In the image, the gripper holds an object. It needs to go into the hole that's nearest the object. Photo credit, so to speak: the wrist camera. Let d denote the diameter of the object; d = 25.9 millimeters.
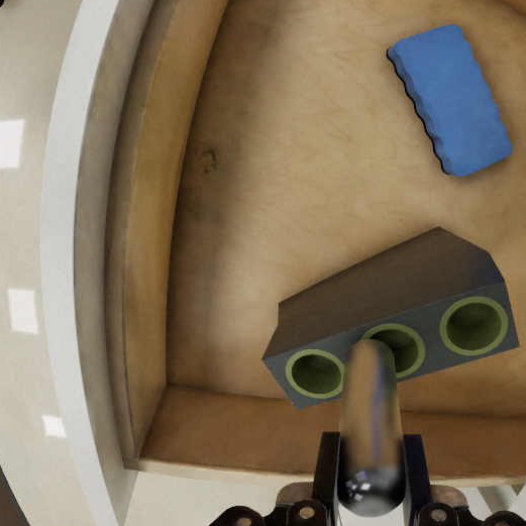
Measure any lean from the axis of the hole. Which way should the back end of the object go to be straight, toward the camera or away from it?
Away from the camera, by 4°.
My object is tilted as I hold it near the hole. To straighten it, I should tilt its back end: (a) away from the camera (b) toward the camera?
a
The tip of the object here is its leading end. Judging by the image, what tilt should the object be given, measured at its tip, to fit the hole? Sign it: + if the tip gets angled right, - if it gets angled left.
4°
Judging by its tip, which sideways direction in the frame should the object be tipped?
Right
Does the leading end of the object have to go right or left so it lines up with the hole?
Right
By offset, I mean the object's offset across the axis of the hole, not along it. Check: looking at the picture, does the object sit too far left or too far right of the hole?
Too far left
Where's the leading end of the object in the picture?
(369, 358)
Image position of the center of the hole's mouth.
(391, 352)
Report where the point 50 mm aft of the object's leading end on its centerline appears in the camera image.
(370, 423)
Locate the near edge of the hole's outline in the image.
(393, 329)
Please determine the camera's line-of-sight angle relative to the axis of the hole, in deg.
36 degrees
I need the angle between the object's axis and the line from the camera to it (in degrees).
33 degrees
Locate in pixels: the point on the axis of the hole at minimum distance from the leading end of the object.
(391, 359)
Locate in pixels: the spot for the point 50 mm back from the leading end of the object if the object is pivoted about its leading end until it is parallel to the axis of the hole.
(363, 428)
